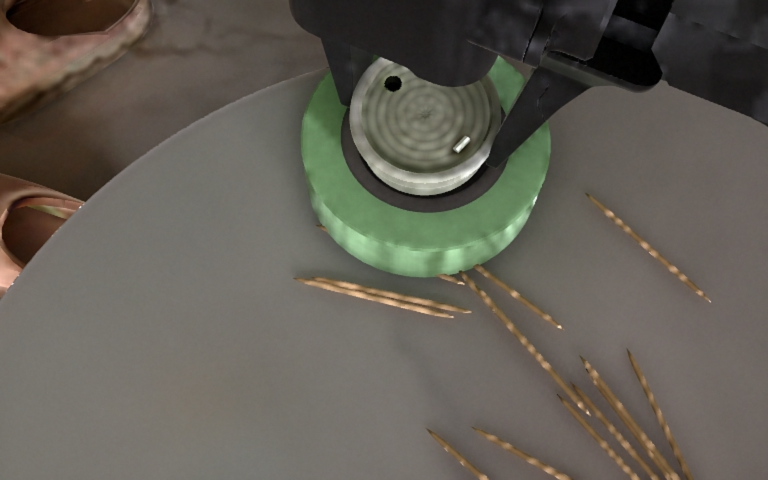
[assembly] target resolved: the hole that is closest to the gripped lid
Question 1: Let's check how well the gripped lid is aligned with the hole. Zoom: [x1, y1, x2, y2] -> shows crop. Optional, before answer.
[300, 10, 540, 250]
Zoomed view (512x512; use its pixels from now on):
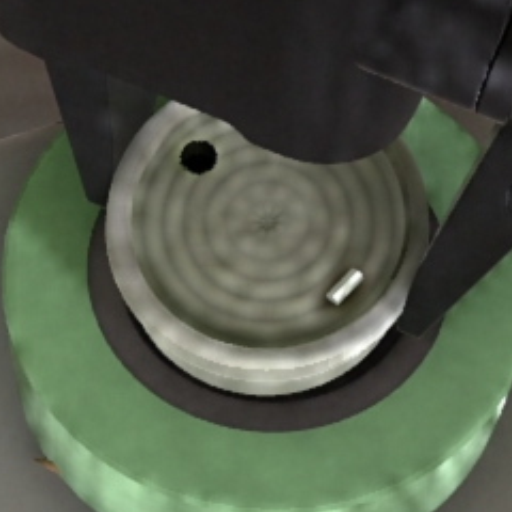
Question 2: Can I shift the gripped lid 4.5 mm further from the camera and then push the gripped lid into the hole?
No. Tilt the gripped lid's upper end 9° further from the camera, pivoting on its leading end. Then make that move, and push it straight in.
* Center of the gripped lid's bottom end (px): (266, 262)
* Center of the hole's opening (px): (268, 267)
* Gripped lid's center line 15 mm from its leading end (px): (266, 227)
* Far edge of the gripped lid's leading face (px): (280, 134)
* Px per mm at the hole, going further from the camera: 5.0
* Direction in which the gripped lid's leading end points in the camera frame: [0.04, 0.25, 0.97]
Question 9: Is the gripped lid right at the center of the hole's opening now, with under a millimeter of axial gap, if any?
No
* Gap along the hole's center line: 9.2 mm
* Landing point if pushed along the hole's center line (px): (262, 289)
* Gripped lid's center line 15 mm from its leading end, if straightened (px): (271, 214)
